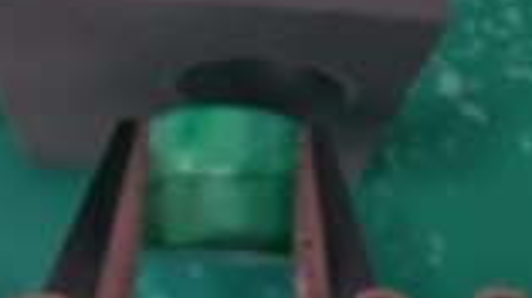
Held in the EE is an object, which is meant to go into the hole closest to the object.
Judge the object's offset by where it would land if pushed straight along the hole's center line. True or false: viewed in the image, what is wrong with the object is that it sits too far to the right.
False
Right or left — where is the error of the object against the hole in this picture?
Left
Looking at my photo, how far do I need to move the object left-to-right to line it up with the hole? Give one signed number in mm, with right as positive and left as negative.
+6.5 mm
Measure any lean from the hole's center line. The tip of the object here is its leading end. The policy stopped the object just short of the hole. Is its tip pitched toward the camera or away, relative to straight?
Its tip is pitched toward the camera.
